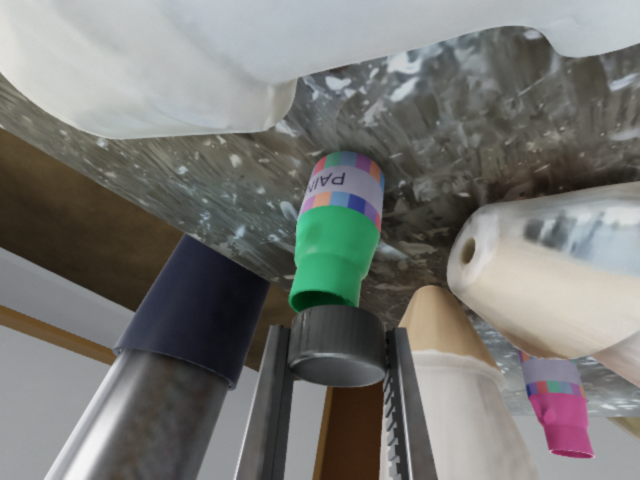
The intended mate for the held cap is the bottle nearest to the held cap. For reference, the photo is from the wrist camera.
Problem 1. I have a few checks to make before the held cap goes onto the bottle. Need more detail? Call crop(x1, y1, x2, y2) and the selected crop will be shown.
crop(260, 240, 450, 430)
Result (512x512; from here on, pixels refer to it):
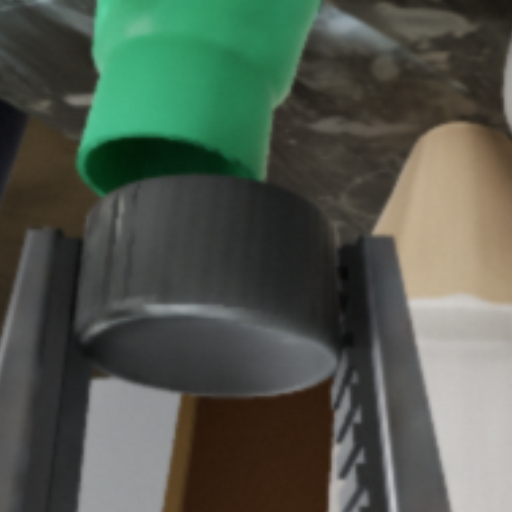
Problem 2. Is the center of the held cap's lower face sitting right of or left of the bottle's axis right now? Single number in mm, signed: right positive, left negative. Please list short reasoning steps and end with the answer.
Leading end at [210, 233], bottle at [168, 181]
Gap along the axis ≈ 6.5 mm
Pushed straight on, it lands at [217, 192]
Its miss has a component of 49.7 px right
Scale that way ≈ 6.79 px/mm
Offset = 49.7 / 6.79 = 7.3 mm
So: 7.3
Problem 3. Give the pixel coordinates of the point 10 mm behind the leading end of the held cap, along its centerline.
[208, 303]
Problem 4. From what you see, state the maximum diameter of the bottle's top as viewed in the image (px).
190
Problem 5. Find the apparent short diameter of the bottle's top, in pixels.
86
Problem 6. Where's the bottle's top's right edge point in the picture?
[263, 200]
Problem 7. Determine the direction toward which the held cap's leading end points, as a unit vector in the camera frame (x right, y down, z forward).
[0.07, -0.76, 0.64]
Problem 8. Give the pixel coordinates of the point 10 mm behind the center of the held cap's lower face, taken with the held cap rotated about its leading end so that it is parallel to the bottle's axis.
[199, 302]
